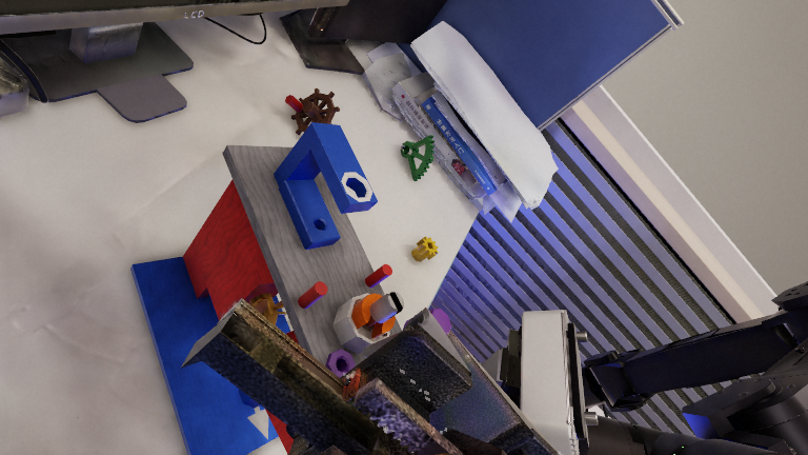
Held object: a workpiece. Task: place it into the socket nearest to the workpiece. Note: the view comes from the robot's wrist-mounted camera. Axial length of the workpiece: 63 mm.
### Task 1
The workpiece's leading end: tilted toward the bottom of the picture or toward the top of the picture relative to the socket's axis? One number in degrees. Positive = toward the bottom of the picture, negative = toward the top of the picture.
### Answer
-4
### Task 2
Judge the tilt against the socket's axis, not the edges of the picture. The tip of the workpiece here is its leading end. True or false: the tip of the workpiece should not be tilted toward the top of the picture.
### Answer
True
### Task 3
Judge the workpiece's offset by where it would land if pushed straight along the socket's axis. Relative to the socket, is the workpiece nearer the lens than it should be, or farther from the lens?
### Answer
Farther
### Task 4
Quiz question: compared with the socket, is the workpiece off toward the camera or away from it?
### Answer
Away from it
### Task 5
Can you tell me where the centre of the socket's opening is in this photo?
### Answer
[342, 364]
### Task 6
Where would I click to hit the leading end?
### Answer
[365, 353]
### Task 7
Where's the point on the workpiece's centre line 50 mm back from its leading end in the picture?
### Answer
[423, 329]
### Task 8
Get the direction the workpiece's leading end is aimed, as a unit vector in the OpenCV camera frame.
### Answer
[-0.66, 0.43, 0.62]
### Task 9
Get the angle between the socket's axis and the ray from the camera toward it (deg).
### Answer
35 deg
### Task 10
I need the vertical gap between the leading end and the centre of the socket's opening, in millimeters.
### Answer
21.1 mm
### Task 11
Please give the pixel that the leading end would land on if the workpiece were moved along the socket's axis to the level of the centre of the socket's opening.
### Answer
[345, 363]
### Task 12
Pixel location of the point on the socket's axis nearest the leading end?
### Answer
[361, 353]
